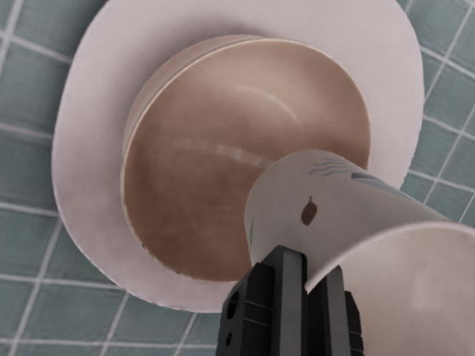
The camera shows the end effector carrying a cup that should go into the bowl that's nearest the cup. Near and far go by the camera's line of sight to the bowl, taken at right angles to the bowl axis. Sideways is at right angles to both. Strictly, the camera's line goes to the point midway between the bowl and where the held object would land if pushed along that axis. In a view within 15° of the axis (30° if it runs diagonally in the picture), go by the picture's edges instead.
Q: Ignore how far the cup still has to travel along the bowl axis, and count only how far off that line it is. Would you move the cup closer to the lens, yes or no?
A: Yes
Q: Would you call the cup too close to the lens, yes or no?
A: No
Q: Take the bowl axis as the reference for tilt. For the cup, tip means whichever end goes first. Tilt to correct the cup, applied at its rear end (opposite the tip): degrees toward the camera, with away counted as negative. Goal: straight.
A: -7°
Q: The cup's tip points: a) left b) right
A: b
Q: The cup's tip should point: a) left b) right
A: a
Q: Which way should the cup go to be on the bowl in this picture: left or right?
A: left
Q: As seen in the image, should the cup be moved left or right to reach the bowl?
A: Left
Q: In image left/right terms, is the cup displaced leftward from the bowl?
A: No
